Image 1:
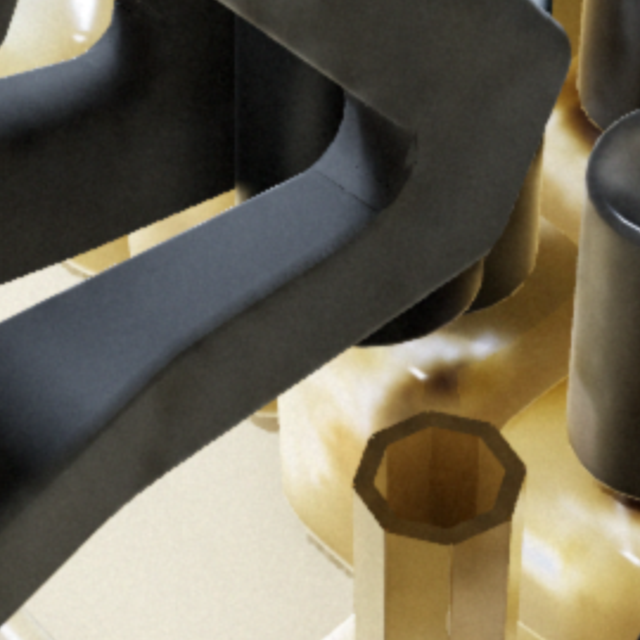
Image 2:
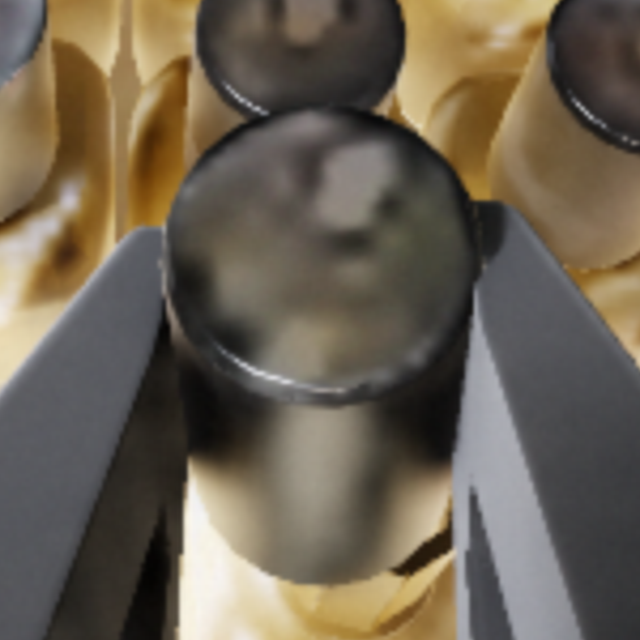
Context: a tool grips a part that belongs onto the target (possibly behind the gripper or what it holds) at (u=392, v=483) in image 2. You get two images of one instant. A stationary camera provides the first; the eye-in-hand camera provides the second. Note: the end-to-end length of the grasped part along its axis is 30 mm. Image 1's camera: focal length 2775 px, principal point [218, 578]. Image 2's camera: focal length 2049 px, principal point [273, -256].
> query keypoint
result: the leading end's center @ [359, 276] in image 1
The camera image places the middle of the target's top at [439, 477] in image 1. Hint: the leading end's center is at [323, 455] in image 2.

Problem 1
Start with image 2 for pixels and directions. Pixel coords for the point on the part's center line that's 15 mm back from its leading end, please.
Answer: [322, 357]
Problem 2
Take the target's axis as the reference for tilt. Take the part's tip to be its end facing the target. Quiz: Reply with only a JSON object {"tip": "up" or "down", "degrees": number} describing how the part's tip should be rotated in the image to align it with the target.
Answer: {"tip": "up", "degrees": 8}
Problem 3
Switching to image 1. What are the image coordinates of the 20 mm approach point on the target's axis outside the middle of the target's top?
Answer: [443, 274]
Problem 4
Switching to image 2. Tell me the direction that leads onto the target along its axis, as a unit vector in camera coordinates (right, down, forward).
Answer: [-0.07, 0.51, 0.86]
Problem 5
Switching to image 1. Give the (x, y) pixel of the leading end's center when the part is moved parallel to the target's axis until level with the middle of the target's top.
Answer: [361, 439]
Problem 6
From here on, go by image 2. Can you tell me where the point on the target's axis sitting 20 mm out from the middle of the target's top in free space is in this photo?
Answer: [431, 415]
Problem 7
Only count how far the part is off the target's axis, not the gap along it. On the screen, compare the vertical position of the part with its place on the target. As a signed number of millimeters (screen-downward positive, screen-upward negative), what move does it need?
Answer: -1.6 mm
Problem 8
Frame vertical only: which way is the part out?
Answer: Toward the bottom
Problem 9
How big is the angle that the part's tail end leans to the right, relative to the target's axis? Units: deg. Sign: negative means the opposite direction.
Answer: -5
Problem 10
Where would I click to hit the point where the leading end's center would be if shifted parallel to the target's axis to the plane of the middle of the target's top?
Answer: [301, 507]
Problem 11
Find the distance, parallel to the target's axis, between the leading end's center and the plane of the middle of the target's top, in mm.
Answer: 16.3 mm
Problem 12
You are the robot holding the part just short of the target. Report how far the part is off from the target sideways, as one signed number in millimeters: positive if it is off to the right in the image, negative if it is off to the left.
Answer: -6.1 mm
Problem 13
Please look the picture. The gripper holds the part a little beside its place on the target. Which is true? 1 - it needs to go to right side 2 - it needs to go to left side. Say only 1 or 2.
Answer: 1
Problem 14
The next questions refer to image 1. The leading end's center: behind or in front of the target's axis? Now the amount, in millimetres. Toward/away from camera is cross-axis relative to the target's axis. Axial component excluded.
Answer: 3.3 mm behind
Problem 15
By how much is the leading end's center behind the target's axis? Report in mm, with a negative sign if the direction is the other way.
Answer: 3.3
